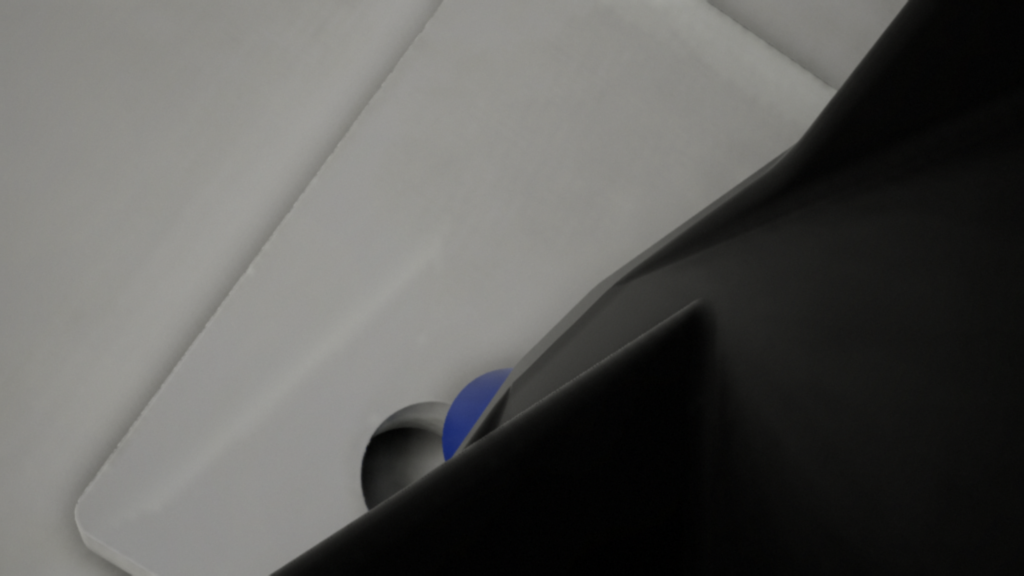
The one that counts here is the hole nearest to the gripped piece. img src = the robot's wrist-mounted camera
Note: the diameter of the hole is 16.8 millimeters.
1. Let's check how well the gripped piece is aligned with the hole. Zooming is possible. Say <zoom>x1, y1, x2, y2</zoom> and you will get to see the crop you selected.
<zoom>260, 106, 730, 576</zoom>
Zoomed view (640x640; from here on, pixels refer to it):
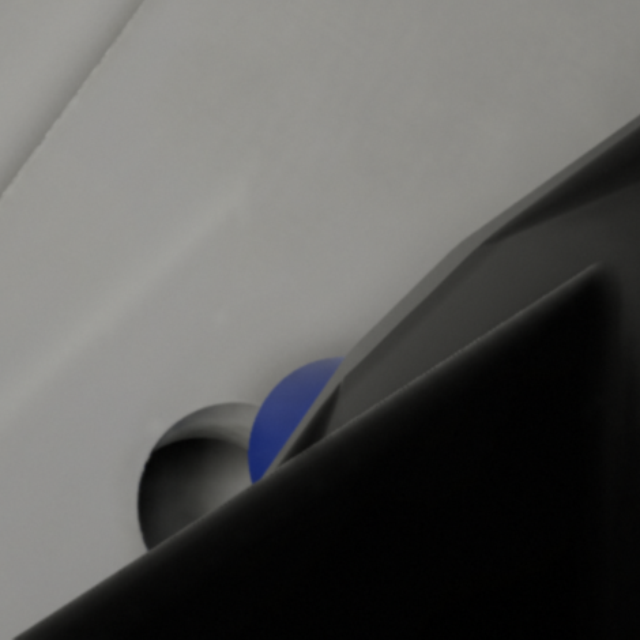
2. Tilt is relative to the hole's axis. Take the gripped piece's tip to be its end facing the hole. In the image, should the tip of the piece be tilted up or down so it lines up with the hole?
down
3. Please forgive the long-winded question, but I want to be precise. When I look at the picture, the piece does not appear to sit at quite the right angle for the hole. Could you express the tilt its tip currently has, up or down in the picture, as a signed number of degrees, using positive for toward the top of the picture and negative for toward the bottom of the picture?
+14°
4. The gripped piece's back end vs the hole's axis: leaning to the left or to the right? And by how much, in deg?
0 degrees
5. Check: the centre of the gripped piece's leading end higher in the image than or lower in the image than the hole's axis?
higher
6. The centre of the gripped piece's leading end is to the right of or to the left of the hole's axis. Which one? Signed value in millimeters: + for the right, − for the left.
7.0
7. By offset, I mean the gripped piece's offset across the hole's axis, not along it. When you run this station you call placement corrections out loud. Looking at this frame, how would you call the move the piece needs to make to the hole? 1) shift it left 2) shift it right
1
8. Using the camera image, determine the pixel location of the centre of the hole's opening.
[242, 504]
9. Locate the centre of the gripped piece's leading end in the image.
[341, 454]
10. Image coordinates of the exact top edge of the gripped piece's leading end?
[348, 357]
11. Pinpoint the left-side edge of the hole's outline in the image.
[138, 498]
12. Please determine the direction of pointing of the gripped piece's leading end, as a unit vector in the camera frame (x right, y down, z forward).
[-0.29, 0.10, 0.95]
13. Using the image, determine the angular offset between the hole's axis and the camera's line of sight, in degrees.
17
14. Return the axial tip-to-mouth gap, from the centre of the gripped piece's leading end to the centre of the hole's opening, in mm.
4.8
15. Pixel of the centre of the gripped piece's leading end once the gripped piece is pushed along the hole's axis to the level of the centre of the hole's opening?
[323, 465]
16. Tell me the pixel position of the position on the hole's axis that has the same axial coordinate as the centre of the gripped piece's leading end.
[257, 494]
